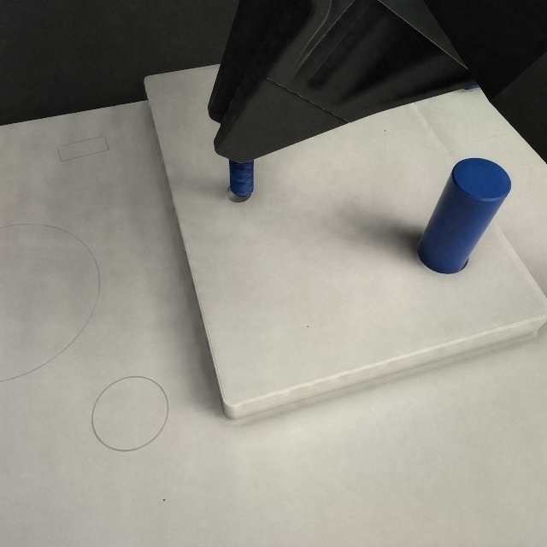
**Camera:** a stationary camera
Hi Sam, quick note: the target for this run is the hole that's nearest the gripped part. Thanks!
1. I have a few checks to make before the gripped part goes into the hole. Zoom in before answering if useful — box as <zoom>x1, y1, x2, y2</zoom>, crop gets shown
<zoom>180, 140, 280, 240</zoom>
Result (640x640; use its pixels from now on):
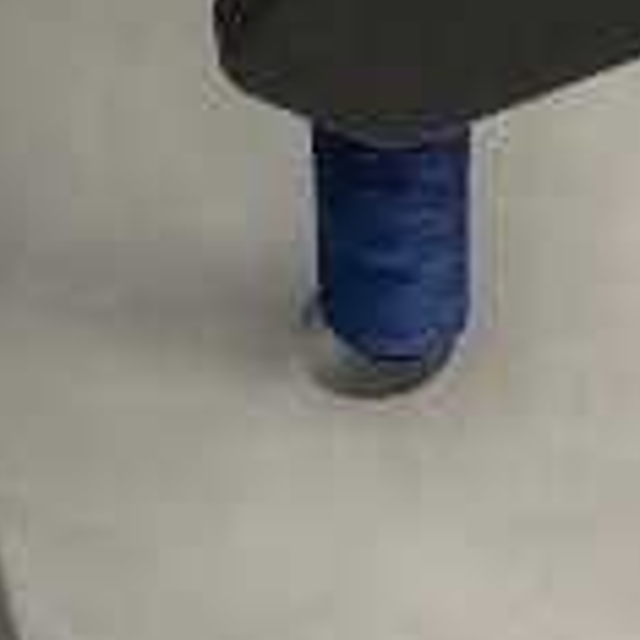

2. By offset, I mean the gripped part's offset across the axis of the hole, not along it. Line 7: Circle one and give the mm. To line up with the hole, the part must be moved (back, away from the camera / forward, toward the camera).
Back, away from the camera, 1 mm

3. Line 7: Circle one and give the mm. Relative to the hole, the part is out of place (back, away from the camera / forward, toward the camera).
Forward, toward the camera, 1 mm

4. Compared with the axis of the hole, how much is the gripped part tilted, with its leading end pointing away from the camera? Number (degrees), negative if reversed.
-1

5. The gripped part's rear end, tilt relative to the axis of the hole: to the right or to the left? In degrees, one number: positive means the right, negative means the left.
1

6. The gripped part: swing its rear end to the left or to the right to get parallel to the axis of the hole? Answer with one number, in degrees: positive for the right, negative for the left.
-1
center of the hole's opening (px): (372, 335)
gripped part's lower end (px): (394, 310)
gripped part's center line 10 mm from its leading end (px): (391, 177)
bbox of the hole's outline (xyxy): [291, 275, 453, 396]
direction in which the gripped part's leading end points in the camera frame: [-0.04, 0.56, 0.83]
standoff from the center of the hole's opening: 3 mm
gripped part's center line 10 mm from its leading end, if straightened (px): (387, 179)
